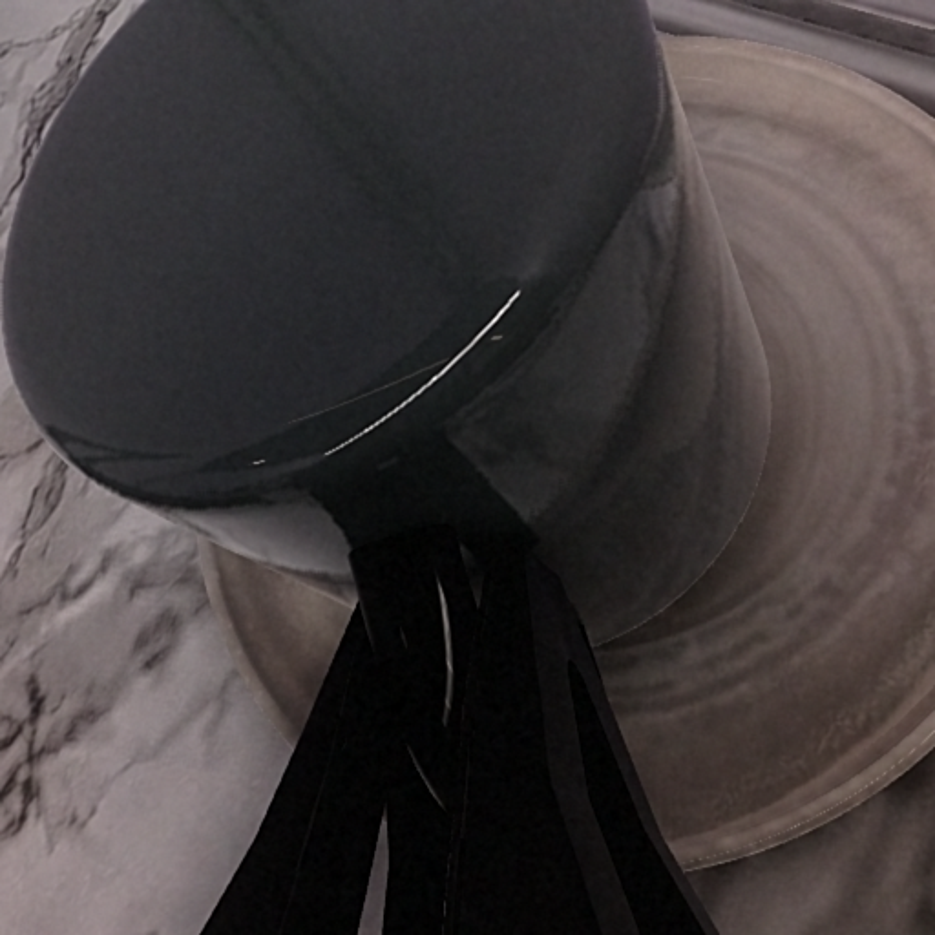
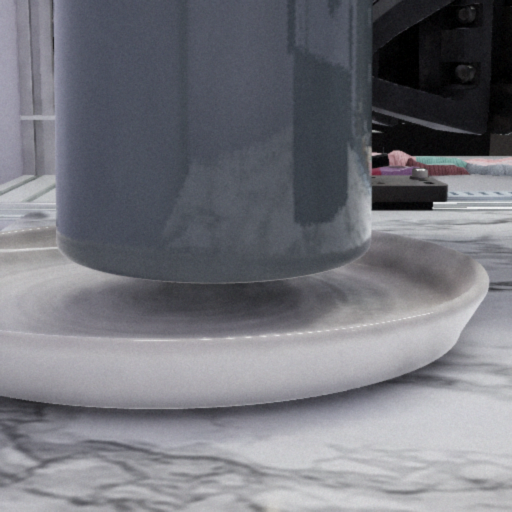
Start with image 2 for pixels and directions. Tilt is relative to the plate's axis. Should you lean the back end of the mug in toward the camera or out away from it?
away
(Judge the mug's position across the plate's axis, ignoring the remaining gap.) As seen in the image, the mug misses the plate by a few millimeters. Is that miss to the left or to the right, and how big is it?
To the right, 10.2 mm
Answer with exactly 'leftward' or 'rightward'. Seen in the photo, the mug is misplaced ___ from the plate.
rightward
